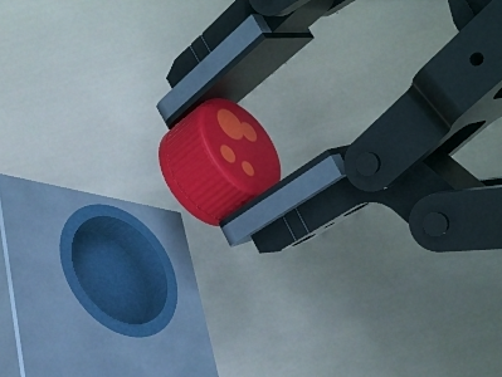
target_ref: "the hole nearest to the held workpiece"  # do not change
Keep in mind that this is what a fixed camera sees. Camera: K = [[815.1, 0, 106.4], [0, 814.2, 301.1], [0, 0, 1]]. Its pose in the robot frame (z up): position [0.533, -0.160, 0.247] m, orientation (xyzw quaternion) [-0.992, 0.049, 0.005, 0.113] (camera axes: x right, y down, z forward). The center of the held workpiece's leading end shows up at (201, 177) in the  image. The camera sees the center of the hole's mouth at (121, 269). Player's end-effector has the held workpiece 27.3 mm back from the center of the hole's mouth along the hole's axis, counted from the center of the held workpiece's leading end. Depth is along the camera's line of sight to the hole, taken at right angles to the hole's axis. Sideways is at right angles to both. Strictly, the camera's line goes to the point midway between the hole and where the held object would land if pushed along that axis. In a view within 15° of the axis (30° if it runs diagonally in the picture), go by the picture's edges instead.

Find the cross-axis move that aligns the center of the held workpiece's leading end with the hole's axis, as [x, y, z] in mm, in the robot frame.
[-6.1, -14.7, 8.1]
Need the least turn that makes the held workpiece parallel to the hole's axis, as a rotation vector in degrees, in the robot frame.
[1, -1, 0]
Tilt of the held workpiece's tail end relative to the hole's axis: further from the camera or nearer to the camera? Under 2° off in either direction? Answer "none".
none
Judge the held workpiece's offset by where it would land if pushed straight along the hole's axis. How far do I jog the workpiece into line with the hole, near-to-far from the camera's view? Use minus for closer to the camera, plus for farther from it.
-16 mm
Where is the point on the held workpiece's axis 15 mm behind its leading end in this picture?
(241, 146)
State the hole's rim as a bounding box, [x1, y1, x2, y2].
[71, 215, 167, 324]
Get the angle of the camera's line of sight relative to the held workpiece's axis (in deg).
56°
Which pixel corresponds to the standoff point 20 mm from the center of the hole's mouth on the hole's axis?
(168, 236)
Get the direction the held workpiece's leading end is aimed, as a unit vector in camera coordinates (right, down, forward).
[-0.59, 0.40, 0.70]
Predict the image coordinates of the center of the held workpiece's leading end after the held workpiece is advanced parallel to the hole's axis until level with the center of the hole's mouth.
(137, 225)
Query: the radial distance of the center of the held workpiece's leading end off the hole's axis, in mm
18 mm
